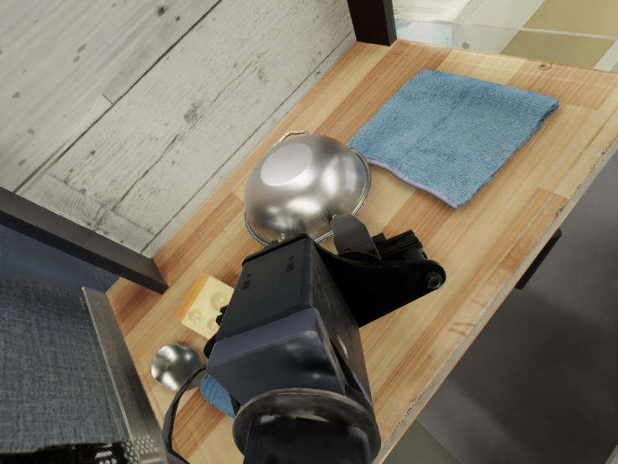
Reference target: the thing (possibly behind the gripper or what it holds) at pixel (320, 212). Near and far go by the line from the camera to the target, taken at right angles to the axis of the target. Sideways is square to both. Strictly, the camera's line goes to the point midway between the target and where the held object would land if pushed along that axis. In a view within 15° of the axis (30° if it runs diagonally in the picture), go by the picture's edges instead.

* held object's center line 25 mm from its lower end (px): (291, 166)
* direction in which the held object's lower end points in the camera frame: [0.42, 0.57, 0.70]

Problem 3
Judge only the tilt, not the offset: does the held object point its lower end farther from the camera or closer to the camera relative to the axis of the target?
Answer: closer

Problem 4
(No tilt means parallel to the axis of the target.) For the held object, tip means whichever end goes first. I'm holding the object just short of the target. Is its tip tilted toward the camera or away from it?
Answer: Toward the camera.
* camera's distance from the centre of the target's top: 24.6 cm

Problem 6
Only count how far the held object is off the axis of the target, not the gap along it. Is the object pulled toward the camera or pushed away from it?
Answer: pulled
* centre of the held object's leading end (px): (306, 190)
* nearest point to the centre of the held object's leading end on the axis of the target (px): (304, 188)
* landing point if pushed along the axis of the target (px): (321, 213)
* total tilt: 8.3 degrees
